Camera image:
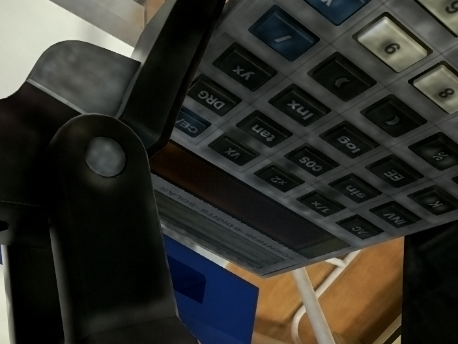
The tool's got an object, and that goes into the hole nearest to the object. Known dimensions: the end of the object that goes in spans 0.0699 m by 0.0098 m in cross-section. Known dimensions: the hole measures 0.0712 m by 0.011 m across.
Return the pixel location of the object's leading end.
[178, 221]
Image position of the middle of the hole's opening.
[127, 248]
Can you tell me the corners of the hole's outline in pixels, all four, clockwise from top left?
[42, 185], [208, 277], [202, 304], [28, 214]
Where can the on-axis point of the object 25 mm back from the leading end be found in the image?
[224, 195]
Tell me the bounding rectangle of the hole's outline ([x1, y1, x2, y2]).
[28, 185, 208, 304]
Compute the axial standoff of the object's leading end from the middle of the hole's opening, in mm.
31.1
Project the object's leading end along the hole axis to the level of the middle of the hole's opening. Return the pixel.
[126, 247]
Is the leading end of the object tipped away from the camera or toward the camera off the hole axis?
Away
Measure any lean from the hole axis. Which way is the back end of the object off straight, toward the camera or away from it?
Toward the camera, by 6°.
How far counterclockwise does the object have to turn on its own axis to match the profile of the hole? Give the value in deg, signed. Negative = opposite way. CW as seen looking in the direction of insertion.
-1
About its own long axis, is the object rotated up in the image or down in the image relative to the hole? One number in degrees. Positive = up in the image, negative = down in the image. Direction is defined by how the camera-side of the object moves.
-1
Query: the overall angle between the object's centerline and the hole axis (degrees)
6
